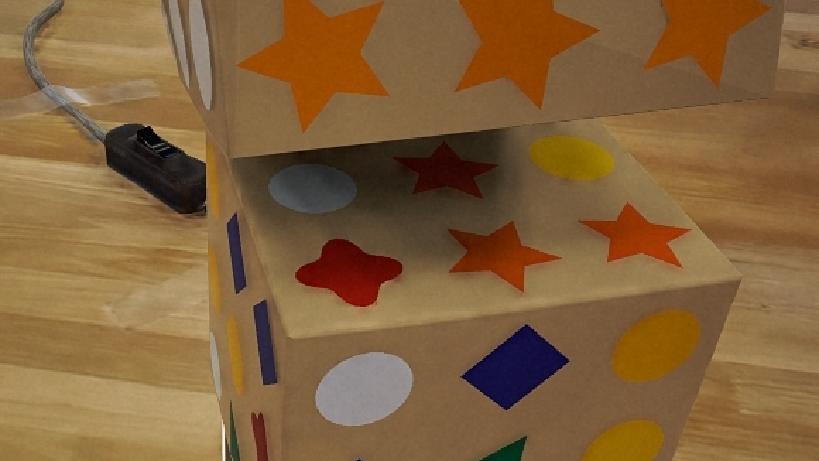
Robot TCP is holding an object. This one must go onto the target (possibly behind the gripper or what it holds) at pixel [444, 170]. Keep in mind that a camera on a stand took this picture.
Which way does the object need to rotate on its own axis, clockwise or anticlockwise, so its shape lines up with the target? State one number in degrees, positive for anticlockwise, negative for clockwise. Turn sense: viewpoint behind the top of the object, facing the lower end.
+1

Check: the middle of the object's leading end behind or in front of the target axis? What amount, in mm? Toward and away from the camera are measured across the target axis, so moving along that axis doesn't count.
6 mm in front

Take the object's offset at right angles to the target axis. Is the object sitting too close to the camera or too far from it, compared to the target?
Too close

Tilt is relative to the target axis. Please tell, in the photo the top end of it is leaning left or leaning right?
left

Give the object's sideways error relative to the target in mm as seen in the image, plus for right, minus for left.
-4 mm

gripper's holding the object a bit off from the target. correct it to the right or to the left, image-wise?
to the right

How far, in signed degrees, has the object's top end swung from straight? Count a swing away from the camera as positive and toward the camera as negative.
+17°

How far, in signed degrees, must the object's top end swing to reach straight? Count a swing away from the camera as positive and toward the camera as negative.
-17°
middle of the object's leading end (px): [426, 88]
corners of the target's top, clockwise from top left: [201, 89], [550, 60], [753, 273], [287, 334]
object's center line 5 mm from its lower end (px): [425, 46]
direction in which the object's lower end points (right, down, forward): [0.07, 0.93, 0.36]
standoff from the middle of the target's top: 15 mm
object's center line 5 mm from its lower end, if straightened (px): [431, 49]
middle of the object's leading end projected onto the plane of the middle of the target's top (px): [412, 191]
